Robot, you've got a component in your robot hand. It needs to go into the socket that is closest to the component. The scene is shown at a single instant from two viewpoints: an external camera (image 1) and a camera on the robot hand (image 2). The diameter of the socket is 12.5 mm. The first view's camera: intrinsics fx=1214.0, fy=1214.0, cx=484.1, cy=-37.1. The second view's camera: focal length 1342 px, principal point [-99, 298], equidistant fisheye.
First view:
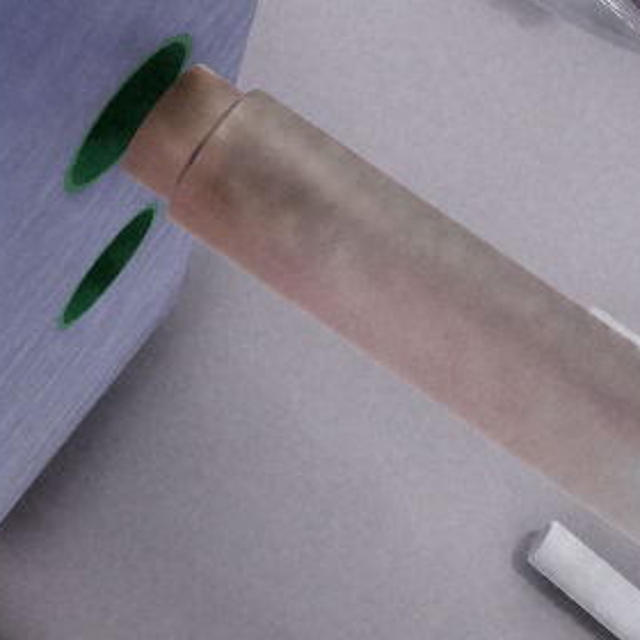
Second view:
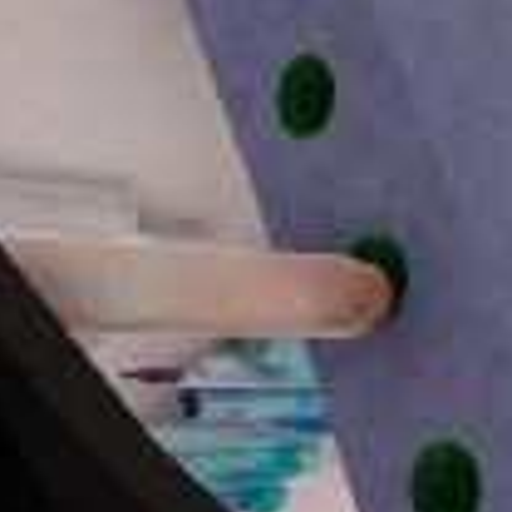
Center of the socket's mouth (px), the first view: [130, 113]
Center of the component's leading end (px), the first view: [162, 117]
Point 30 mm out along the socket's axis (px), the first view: [470, 351]
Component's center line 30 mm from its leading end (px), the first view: [515, 358]
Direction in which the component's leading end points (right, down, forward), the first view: [-0.83, -0.55, 0.06]
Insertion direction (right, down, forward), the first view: [-0.83, -0.55, 0.08]
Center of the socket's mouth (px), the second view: [374, 280]
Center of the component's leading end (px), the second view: [368, 297]
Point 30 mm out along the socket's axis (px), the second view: [214, 273]
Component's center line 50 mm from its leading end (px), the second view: [66, 285]
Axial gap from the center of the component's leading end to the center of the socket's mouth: 2.7 mm
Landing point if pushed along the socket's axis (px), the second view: [381, 298]
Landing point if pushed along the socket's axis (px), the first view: [132, 96]
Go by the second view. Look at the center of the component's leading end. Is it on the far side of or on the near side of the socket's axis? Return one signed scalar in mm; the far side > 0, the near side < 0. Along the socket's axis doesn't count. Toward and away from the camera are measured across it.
-1.5
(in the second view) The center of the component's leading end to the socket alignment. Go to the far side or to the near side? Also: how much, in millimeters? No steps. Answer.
Far side, 1.5 mm
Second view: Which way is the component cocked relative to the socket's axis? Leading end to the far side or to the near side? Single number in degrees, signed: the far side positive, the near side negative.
-1.5
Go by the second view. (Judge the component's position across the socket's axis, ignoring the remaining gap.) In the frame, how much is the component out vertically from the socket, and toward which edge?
2.4 mm, toward the bottom edge
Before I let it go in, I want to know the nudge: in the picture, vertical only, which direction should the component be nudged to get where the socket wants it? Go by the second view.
Up
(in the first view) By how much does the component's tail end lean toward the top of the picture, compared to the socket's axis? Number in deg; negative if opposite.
0.7
